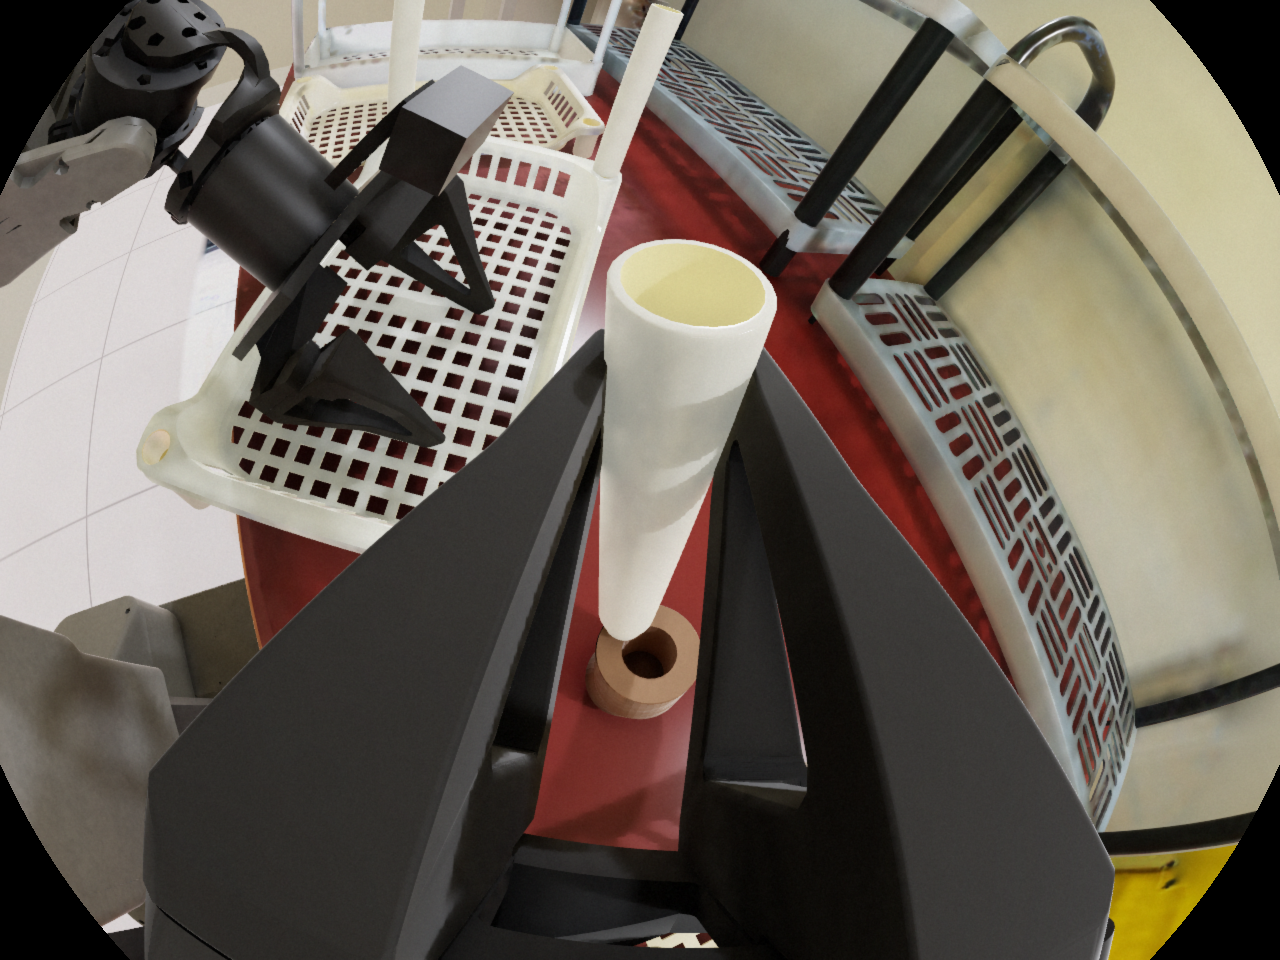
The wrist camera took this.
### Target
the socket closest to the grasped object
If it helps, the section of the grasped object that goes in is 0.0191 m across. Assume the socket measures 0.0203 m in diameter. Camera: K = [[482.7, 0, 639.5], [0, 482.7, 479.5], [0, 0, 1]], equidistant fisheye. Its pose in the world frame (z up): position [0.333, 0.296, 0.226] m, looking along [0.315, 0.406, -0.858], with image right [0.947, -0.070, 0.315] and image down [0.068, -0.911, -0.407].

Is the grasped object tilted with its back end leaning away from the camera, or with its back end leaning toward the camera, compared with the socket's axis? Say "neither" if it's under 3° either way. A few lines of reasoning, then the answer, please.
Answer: Leading end at [624, 621]
50 mm back along its center line: [634, 574]
If it were straight, that would be at [637, 560]
The difference has a component of 13.9 px toward the camera
At about 3.23 px/mm, that's 13.9 / 3.23 = 4.3 mm
Its back end leans asin(4.3 / 50) = 5° that way, so its leading end points away from the camera
Answer: toward
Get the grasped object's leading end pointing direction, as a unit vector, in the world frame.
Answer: [0.22, -0.13, -0.97]
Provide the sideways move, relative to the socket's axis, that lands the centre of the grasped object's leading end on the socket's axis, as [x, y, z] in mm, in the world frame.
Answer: [7.8, -11.6, 4.1]
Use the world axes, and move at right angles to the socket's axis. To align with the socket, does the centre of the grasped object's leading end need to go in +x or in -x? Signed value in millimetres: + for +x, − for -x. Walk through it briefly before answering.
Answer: Move right ≈ 12.2 mm, along [0.90, -0.36, 0.26]
Move away from the camera ≈ -7.9 mm, along [0.40, 0.91, -0.12]
x: 12.2 × 0.9 + -7.9 × 0.4 = 7.8 mm
Answer: 7.8
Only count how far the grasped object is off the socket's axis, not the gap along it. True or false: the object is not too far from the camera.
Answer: False
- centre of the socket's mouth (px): [649, 652]
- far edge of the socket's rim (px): [656, 627]
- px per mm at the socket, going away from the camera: 2.6
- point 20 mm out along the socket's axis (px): [656, 635]
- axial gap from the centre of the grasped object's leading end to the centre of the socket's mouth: 2.1 mm
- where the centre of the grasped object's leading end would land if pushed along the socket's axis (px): [623, 623]
